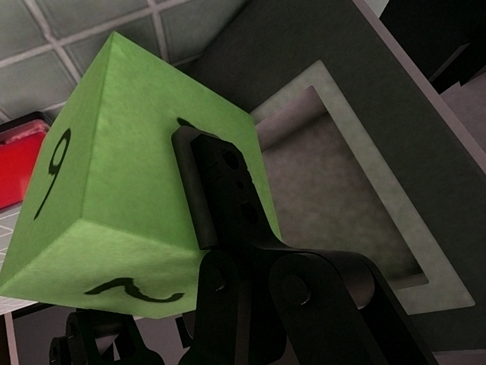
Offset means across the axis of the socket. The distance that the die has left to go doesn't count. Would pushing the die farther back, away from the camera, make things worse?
Yes
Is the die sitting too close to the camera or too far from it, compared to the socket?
Too far
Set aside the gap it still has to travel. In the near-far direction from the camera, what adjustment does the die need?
Move it nearer the camera.
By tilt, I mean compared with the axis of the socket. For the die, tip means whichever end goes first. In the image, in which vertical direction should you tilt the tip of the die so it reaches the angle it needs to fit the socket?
Up
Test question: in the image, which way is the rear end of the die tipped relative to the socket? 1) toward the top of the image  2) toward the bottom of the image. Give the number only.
1
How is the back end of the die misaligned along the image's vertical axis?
Tilted up
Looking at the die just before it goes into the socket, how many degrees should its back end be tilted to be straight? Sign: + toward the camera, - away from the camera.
+4°
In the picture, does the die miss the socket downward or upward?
It misses downward in the picture.
